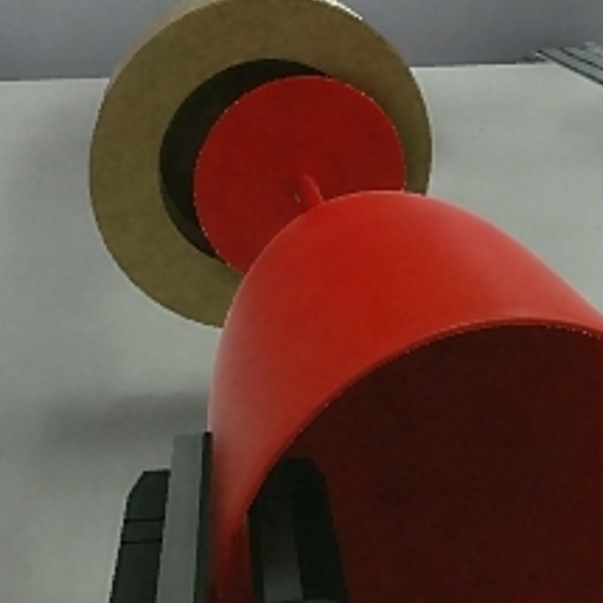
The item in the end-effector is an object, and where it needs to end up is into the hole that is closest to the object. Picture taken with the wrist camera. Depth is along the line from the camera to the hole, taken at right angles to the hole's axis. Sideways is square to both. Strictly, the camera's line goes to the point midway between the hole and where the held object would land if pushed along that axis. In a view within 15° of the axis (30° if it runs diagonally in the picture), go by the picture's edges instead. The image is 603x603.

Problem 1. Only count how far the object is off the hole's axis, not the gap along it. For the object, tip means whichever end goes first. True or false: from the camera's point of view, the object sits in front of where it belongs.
False
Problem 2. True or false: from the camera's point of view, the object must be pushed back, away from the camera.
False
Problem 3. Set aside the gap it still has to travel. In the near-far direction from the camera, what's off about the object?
It's too far from the camera.
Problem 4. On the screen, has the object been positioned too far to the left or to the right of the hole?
It has been positioned too far to the right.
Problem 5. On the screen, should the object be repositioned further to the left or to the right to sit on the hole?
It should be repositioned further to the left.
